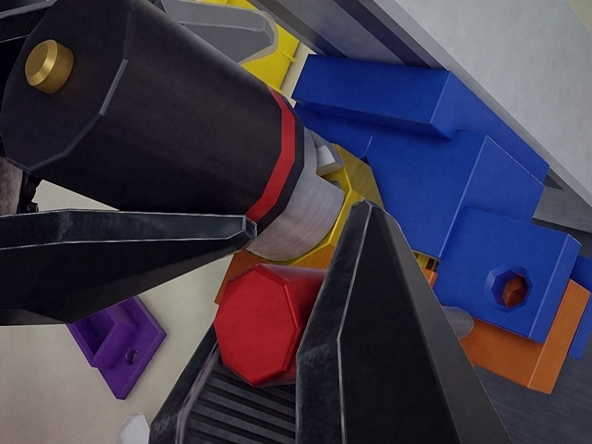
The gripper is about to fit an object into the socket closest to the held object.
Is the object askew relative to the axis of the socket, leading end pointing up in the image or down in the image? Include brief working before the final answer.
Leading end at x=468, y=323
50 mm back along its center line: x=312, y=324
If it were straight, that would be at x=317, y=263
The difference has a component of 56.8 px down in the image
At about 6.87 px/mm, that's 56.8 / 6.87 = 8.3 mm
Its rear end leans asin(8.3 / 50) = 10° that way, so its leading end points up in the image
Answer: up
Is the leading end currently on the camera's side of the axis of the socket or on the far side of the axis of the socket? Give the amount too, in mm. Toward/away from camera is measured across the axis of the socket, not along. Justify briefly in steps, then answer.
Leading end at x=468, y=323, socket at x=507, y=287
Gap along the axis ≈ 6.1 mm
Pushed straight in, it lands at x=481, y=328
Its miss has a component of 5.9 px away from the camera
Scale that way ≈ 4.62 px/mm
Offset = 5.9 / 4.62 = 1.3 mm
Answer: 1.3 mm to the far side
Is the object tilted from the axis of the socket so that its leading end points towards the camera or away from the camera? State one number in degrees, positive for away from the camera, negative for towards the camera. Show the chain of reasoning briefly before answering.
Leading end at x=468, y=323
50 mm back along its center line: x=312, y=324
If it were straight, that would be at x=317, y=263
The difference has a component of 18.0 px towards the camera
At about 5.38 px/mm, that's 18.0 / 5.38 = 3.3 mm
Its rear end leans asin(3.3 / 50) = 4° that way, so its leading end points away from the camera
Answer: 4
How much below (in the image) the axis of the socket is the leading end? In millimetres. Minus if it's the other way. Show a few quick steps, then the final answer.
Leading end at x=468, y=323, socket at x=507, y=287
Gap along the axis ≈ 6.1 mm
Pushed straight in, it lands at x=481, y=328
Its miss has a component of 48.3 px down in the image
Scale that way ≈ 4.91 px/mm
Offset = 48.3 / 4.91 = 9.8 mm
Answer: 9.8
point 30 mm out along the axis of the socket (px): x=437, y=250
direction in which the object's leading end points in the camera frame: [0.63, 0.11, 0.77]
